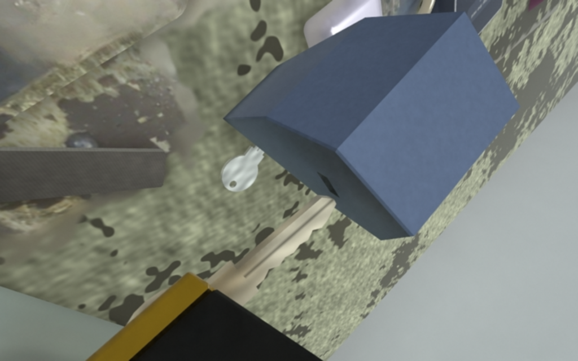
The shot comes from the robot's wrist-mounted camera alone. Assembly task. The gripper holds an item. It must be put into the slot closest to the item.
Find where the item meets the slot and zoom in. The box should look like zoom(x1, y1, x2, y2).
zoom(190, 140, 370, 320)
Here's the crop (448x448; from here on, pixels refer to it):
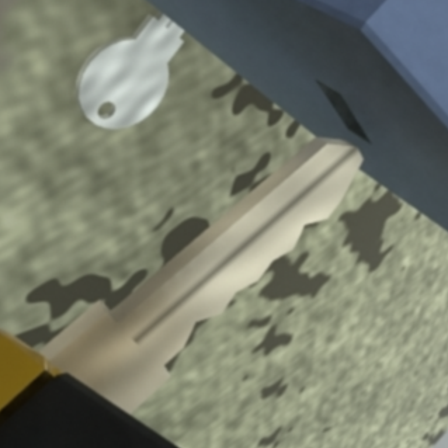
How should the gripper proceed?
Tilt the item's tail end 6° to the right and 7° further from the camera, pivoting on its leading end. Twist it 11° clockwise, as seen from its tail end. Move the item 3.4 mm to the left and 5.5 mm further from the camera. Then guide it straight in.
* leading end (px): [352, 147]
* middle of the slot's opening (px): [344, 113]
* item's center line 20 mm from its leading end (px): [218, 266]
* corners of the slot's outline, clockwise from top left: [318, 83], [341, 96], [369, 141], [347, 127]
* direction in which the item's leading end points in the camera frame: [0.76, -0.62, 0.22]
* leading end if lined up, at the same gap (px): [325, 134]
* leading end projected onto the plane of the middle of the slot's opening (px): [373, 124]
